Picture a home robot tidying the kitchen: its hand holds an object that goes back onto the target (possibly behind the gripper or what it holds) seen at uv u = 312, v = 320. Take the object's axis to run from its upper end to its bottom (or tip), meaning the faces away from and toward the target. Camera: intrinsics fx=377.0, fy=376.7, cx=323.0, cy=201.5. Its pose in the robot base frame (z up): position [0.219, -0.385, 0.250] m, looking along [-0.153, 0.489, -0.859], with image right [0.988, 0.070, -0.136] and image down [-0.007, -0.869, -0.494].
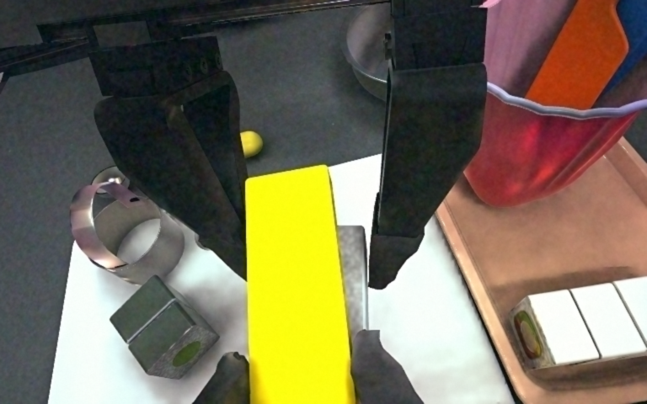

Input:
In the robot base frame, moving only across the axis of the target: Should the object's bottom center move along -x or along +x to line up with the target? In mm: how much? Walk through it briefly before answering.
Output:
Move right ≈ -0.9 mm, along [1.00, 0.07, 0.00]
Move down in the image ≈ -0.1 mm, along [0.07, -1.00, 0.00]
x: -0.9 × 1.0 + -0.1 × 0.07 = -0.9 mm
So: -x, 0.9 mm
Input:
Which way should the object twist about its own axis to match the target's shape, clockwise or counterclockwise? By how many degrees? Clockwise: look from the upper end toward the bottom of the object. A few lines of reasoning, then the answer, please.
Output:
Across its bottom, its midline runs from [259, 310] to [347, 298]
Matched to the target, that would run from [259, 302] to [347, 306]
So it's rolled about 9° counterclockwise
So: clockwise, 9°
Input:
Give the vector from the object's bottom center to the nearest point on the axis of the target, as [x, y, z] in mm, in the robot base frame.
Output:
[-0.9, 0.0, 0.0]
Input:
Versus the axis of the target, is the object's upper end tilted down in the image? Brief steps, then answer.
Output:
Bottom at [302, 304]
10 mm back along its center line: [295, 298]
If it were straight, that would be at [295, 294]
The difference has a component of 3.8 px down in the image
At about 3.9 px/mm, that's 3.8 / 3.9 = 1.0 mm
Its upper end leans asin(1.0 / 10) = 6° that way, so its bottom points up in the image
So: yes
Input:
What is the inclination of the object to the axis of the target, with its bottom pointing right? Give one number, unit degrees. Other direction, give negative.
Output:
+1
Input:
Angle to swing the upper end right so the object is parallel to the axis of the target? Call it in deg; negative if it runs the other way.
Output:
+1
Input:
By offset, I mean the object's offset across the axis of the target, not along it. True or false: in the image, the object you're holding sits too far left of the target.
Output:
False
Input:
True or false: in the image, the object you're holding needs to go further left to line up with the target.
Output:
True
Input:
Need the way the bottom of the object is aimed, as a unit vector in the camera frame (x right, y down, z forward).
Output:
[0.14, 0.41, 0.90]
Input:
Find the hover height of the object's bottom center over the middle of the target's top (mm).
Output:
20.8 mm
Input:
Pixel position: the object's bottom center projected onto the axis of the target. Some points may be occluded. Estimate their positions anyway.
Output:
[299, 304]
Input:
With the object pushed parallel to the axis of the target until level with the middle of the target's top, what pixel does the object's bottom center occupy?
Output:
[314, 321]
